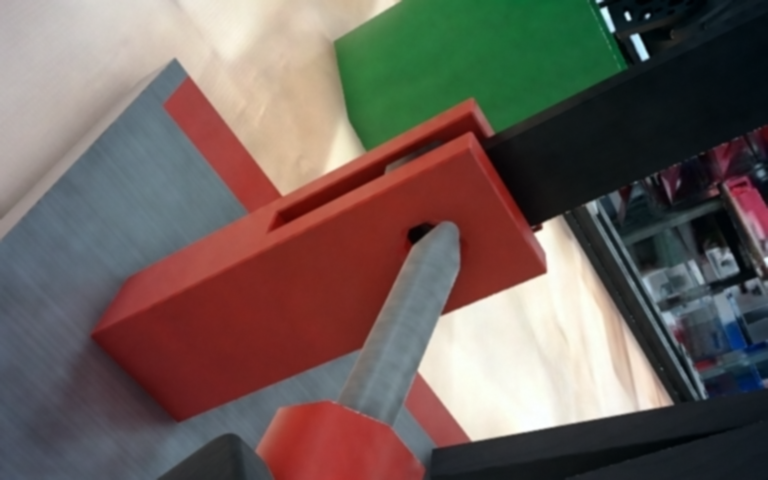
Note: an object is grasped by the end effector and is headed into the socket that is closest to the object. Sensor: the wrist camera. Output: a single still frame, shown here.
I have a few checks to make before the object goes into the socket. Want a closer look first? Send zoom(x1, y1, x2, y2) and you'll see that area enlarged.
zoom(290, 80, 660, 450)
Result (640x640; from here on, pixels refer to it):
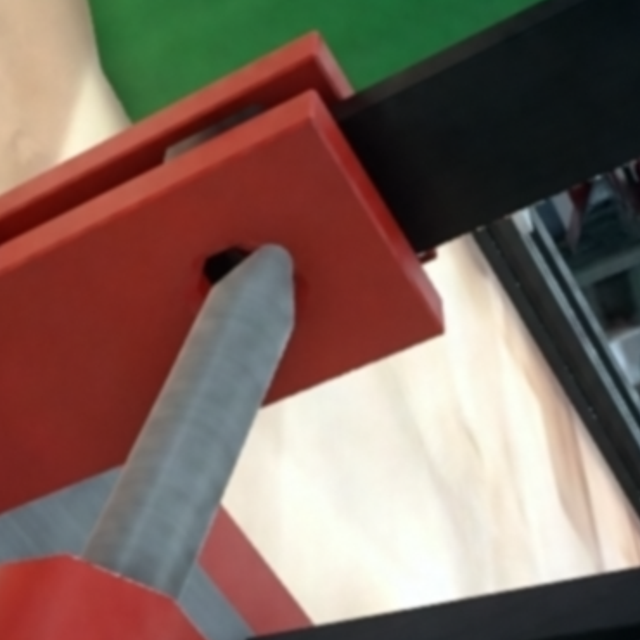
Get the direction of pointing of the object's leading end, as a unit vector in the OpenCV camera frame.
[0.34, -0.63, 0.70]
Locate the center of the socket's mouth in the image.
[246, 292]
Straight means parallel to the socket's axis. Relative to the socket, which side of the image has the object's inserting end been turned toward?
Right
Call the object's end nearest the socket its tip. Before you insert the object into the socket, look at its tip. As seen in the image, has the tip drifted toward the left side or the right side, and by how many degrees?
The right side, 13 degrees
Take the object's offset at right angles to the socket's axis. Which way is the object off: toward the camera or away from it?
Toward the camera, 9 mm.
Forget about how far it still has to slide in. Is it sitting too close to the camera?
Yes
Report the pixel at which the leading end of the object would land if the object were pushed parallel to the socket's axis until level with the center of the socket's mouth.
[280, 197]
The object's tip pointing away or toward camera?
toward
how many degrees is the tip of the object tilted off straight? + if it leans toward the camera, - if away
+8°
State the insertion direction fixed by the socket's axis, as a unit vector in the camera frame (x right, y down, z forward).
[0.11, -0.55, 0.83]
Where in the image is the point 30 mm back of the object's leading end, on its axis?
[121, 597]
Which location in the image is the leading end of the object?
[275, 256]
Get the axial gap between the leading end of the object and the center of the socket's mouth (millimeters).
8 mm
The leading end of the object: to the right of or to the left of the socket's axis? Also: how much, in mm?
right, 2 mm
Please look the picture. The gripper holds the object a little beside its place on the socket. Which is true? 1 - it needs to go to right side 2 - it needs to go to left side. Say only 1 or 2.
2
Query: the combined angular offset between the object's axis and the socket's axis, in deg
15°
